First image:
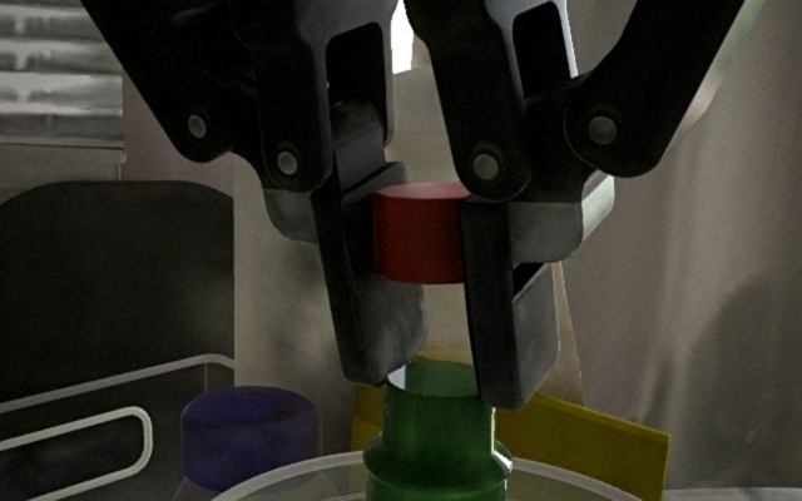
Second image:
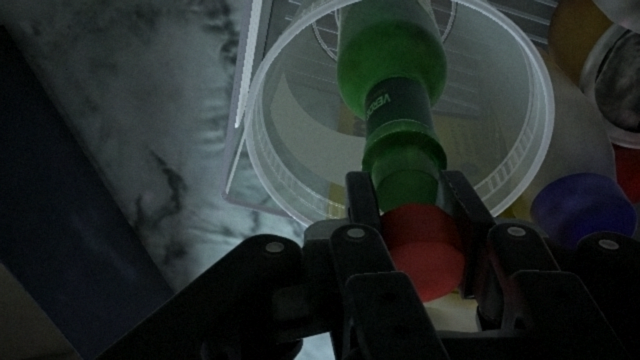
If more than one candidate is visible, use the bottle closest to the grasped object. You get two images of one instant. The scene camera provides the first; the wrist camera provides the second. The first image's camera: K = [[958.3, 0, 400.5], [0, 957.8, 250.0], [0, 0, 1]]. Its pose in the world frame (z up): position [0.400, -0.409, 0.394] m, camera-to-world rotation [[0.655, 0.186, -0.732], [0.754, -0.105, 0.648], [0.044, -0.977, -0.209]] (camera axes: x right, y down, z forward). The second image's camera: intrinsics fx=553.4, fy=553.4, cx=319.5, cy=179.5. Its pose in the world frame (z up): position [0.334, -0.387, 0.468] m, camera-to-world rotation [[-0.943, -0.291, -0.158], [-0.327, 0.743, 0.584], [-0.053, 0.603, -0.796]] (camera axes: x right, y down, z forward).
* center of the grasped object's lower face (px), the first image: [442, 270]
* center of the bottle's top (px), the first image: [441, 377]
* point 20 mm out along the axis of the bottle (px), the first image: [447, 271]
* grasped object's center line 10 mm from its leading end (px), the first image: [441, 214]
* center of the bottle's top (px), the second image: [407, 196]
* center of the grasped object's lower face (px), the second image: [412, 235]
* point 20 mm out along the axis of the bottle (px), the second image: [413, 241]
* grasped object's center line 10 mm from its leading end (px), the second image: [418, 261]
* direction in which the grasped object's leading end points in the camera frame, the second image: [-0.03, -0.59, 0.81]
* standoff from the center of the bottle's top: 21.0 mm
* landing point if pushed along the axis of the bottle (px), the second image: [406, 188]
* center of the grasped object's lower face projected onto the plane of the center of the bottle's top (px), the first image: [436, 382]
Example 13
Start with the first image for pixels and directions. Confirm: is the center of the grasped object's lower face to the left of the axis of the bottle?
yes
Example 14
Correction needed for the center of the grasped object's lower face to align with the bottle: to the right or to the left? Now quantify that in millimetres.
0.8 mm right
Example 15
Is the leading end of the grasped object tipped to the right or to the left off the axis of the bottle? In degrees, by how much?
5° right
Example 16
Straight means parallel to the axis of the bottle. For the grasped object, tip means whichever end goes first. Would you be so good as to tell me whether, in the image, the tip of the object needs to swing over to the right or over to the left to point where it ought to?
It needs to swing 5° over to the left.
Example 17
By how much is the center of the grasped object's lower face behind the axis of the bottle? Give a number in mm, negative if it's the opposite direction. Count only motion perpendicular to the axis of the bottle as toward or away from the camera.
-3.0
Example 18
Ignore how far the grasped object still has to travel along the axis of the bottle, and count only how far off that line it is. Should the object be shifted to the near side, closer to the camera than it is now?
No
